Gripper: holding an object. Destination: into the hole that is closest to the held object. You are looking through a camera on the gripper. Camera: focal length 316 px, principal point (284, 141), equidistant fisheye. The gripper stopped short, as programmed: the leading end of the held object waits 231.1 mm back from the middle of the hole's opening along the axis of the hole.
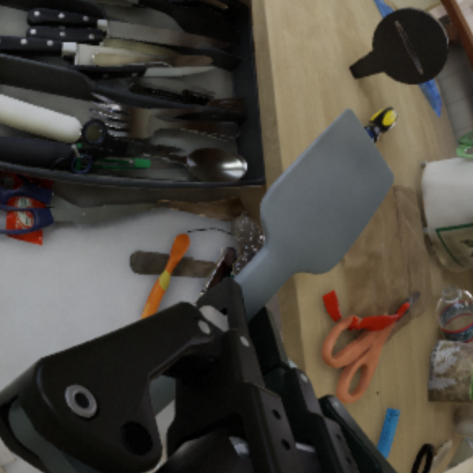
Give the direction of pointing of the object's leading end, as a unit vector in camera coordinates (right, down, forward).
[0.64, -0.66, 0.39]
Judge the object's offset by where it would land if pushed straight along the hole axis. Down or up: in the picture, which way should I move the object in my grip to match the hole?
up
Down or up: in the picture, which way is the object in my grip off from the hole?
down
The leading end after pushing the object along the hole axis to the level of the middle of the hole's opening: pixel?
(419, 54)
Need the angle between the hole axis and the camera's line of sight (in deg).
13.6°
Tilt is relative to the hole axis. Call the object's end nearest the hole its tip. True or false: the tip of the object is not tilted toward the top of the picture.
False
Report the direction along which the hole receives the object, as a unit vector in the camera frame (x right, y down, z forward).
[0.48, -0.46, 0.75]
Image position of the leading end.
(374, 143)
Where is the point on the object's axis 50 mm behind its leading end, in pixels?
(320, 212)
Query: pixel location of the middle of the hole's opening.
(409, 47)
